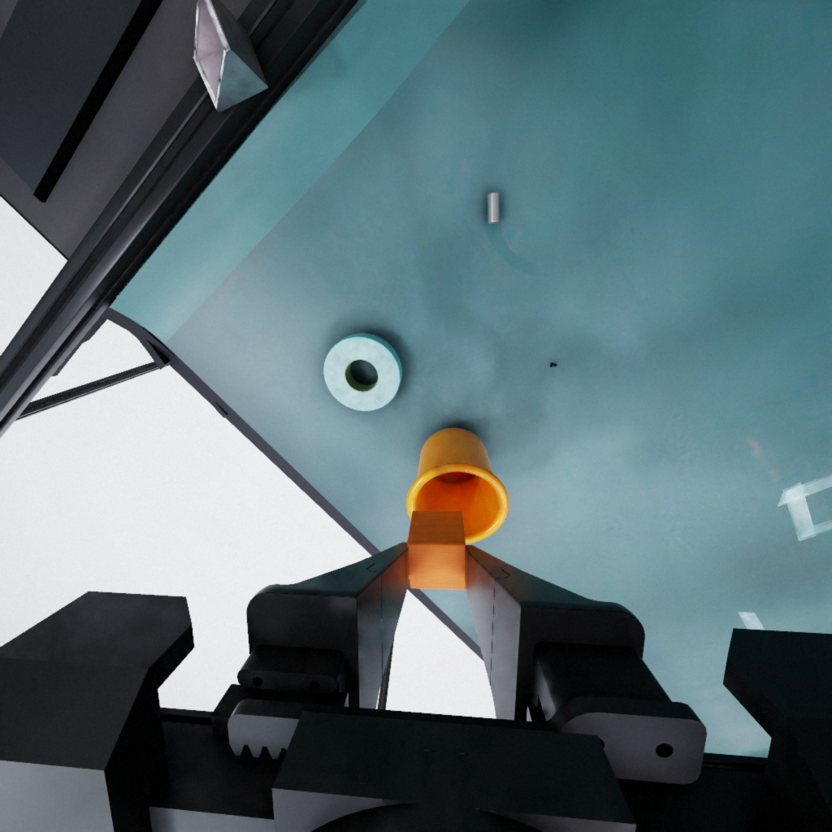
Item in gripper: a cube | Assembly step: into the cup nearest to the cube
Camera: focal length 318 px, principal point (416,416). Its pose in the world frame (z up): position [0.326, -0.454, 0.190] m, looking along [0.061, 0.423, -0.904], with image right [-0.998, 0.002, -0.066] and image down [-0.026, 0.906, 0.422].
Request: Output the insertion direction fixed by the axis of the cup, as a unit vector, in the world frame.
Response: [0.00, 0.00, -1.00]
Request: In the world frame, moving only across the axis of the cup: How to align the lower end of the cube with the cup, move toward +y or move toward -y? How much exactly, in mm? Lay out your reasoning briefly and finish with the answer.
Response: Move to the right ≈ 10.9 mm, along [-1.00, -0.07, 0.00]
Move away from the viewer ≈ 4.9 mm, along [-0.07, 1.00, 0.00]
y: 10.9 × -0.07 + 4.9 × 1.0 = 4.1 mm
Answer: 4.1 mm +y
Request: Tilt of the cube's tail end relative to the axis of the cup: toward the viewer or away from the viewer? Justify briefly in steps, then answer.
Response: Leading end at (438,531)
20 mm back along its center line: (437,559)
If it were straight, that would be at (437,563)
The difference has a component of 4.1 px toward the viewer
At about 1.56 px/mm, that's 4.1 / 1.56 = 2.6 mm
Its tail end leans asin(2.6 / 20) = 7° that way, so its leading end points away from the viewer
Answer: Toward
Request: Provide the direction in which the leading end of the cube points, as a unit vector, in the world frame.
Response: [-0.02, 0.13, -0.99]
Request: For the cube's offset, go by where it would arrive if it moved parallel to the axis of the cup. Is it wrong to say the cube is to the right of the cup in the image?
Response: Yes
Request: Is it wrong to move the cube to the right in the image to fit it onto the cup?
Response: No
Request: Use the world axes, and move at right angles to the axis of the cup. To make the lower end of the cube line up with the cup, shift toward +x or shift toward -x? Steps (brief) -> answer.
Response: Move to the right ≈ 10.9 mm, along [-1.00, -0.07, 0.00]
Move away from the viewer ≈ 4.9 mm, along [-0.07, 1.00, 0.00]
x: 10.9 × -1.0 + 4.9 × -0.07 = -11.2 mm
Answer: -x
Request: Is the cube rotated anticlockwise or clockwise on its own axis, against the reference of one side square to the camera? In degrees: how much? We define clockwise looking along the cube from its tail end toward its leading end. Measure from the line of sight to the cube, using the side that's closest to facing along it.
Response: 4 degrees anticlockwise
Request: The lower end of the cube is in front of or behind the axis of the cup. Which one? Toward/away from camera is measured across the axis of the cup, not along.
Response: In front
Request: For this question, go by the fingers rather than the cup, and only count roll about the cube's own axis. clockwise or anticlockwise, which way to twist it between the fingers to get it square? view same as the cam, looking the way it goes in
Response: clockwise
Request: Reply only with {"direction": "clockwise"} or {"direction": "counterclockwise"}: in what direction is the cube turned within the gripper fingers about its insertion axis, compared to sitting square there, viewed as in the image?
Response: {"direction": "counterclockwise"}
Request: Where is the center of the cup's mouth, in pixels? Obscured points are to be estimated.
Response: (457,508)
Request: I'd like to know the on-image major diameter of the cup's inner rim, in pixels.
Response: 87
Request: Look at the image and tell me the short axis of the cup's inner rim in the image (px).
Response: 68
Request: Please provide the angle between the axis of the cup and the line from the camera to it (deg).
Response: 41
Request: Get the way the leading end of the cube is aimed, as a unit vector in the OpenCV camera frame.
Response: [0.09, -0.30, 0.95]
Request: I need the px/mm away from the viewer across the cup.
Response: 1.3
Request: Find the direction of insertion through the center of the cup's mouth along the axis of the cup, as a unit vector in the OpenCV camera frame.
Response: [0.07, -0.42, 0.90]
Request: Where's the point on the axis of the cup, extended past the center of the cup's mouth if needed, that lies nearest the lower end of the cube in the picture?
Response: (459,538)
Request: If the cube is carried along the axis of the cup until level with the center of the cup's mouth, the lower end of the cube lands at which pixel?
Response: (438,501)
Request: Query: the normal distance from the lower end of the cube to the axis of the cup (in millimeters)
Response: 12.0
